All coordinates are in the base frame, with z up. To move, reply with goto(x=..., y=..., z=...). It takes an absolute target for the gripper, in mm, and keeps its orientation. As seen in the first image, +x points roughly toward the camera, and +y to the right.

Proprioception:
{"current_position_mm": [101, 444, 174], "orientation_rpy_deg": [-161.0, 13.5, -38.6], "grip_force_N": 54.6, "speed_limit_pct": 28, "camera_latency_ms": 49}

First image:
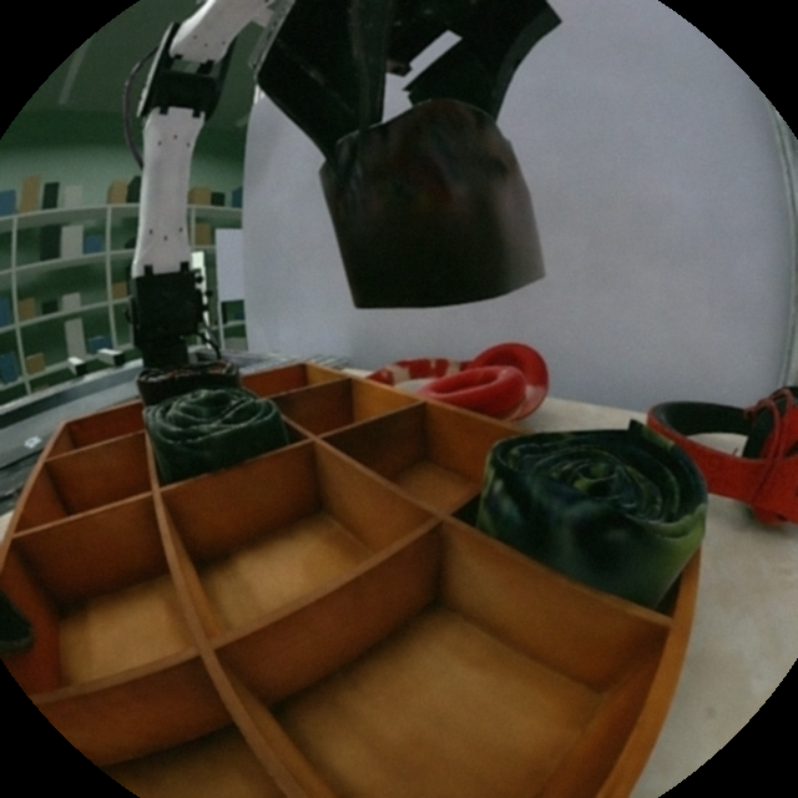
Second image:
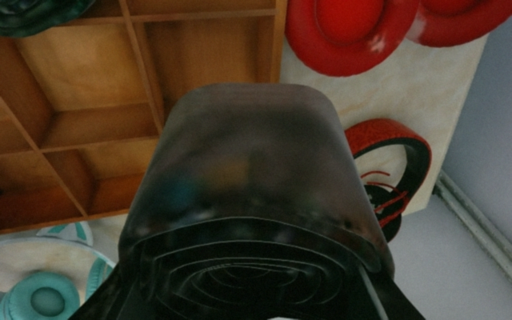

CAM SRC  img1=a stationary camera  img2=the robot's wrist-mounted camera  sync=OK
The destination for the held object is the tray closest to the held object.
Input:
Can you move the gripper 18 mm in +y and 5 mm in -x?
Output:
goto(x=96, y=462, z=174)
